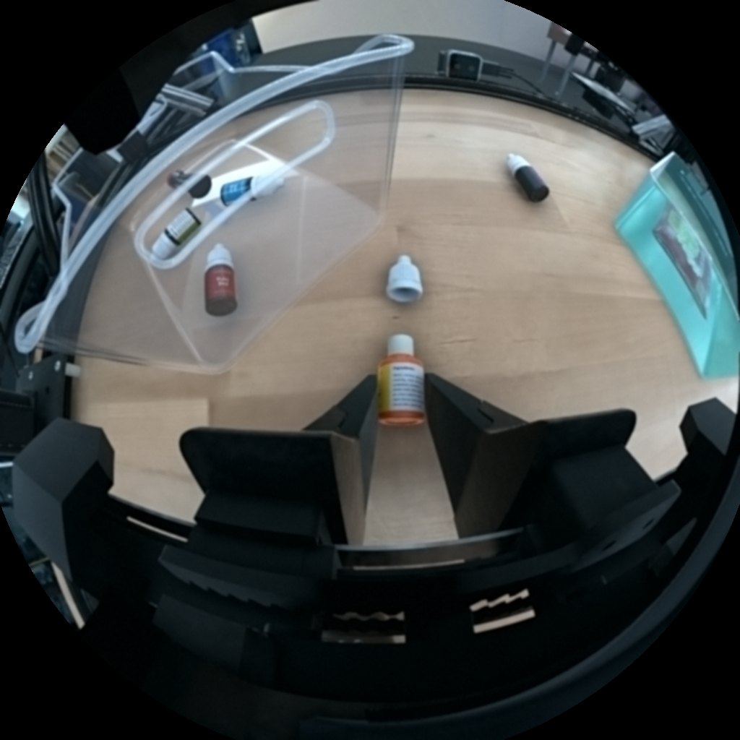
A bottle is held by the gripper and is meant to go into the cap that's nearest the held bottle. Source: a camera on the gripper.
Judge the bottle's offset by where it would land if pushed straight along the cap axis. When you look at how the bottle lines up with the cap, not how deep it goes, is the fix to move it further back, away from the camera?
Yes
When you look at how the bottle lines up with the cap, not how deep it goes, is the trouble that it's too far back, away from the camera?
No
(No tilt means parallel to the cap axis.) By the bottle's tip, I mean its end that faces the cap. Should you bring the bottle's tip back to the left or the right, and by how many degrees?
The right, 2°
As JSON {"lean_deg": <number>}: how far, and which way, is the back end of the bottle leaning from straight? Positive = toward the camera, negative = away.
{"lean_deg": 10}
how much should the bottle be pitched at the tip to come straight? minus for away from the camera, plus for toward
+10°
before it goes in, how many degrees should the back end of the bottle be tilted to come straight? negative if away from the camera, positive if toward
-10°
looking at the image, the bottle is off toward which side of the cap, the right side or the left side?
the left side
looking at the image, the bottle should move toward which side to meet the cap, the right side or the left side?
the right side
